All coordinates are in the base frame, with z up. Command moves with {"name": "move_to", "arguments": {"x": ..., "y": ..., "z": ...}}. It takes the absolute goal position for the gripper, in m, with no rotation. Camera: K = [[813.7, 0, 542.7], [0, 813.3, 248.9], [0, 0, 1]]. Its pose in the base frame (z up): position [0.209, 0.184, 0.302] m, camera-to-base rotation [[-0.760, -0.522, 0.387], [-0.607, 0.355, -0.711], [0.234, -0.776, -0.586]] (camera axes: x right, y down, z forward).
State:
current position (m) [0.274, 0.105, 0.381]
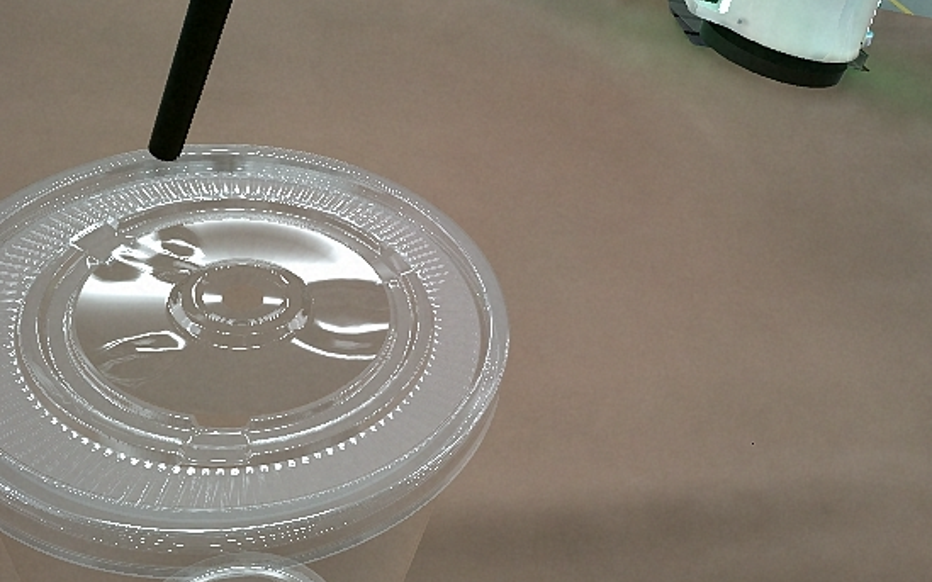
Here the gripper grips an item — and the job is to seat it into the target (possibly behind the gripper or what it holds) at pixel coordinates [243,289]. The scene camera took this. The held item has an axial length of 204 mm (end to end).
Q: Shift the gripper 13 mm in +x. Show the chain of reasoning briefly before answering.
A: Now at [0.274, 0.105, 0.381]
Move by [0.013, 0.000, 0.000]
x: 0.274 + 0.013 = 0.287
y: 0.105 + 0.000 = 0.105
z: 0.381 + 0.000 = 0.381
=> {"name": "move_to", "arguments": {"x": 0.287, "y": 0.105, "z": 0.381}}
